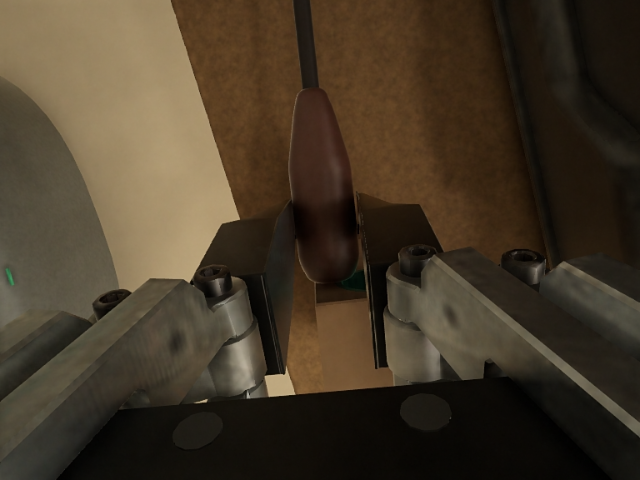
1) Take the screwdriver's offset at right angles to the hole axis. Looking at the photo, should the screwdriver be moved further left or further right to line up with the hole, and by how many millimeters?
Further right, 13.5 mm
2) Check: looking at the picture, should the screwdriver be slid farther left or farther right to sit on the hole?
Farther right
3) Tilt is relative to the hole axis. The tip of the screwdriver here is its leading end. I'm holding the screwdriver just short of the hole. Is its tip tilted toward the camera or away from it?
Toward the camera.
